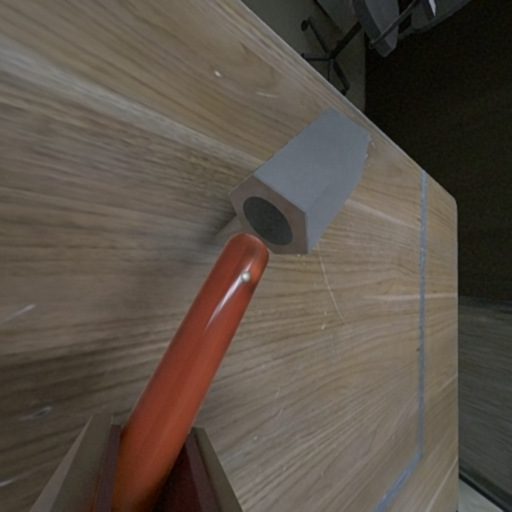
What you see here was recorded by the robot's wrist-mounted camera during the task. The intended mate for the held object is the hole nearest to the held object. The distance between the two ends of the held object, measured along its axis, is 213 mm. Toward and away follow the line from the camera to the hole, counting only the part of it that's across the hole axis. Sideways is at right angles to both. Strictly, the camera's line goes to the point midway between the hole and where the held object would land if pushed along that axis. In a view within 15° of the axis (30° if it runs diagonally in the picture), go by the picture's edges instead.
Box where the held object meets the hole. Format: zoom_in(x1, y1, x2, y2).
zoom_in(110, 150, 390, 430)
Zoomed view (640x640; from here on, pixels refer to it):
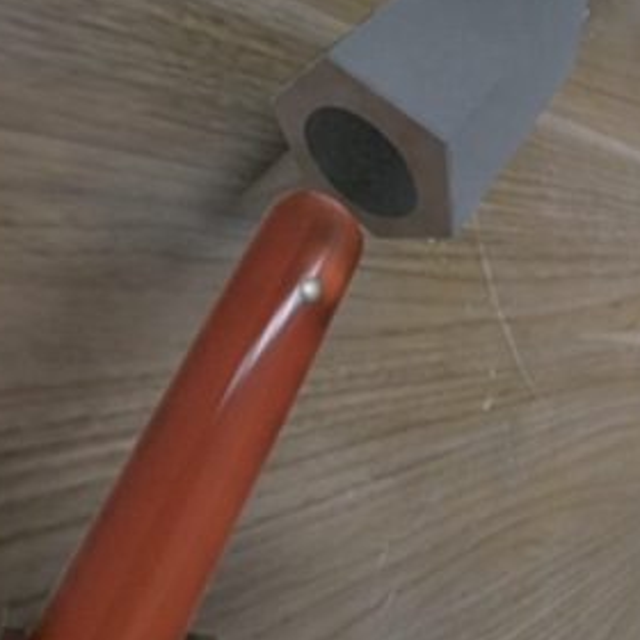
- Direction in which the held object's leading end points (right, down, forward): [0.40, -0.83, 0.38]
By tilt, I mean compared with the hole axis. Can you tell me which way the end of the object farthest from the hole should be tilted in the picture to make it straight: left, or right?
Left
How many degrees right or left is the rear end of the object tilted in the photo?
14° right.
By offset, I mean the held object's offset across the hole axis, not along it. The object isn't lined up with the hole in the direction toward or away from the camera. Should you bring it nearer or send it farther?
Nearer
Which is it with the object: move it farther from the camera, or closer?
Move it closer to the camera, 2.4 mm.
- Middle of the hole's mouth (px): (357, 167)
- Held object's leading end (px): (329, 203)
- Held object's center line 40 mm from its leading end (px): (178, 500)
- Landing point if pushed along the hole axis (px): (354, 176)
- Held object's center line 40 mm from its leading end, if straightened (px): (105, 451)
